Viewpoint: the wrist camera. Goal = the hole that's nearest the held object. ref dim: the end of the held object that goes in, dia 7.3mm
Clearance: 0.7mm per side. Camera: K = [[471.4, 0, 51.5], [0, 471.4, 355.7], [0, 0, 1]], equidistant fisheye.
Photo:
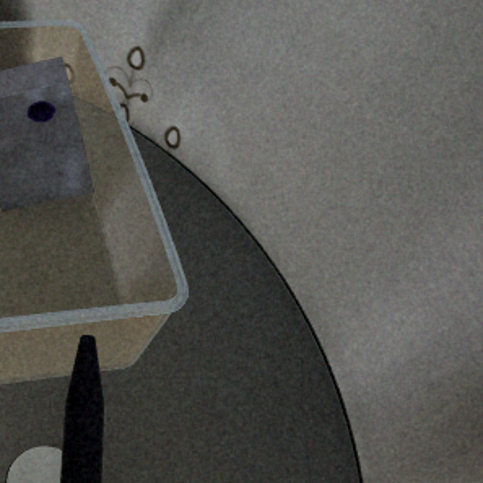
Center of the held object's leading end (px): (87, 334)
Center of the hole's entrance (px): (41, 112)
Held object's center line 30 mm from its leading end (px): (82, 449)
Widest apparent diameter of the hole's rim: 24 px
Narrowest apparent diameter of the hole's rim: 18 px
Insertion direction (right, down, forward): [-0.09, -0.92, 0.38]
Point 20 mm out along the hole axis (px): (45, 146)
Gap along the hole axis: 93 mm
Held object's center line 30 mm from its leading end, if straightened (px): (102, 448)
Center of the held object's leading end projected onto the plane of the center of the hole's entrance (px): (53, 108)
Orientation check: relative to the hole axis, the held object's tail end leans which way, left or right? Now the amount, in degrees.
Left, 9°
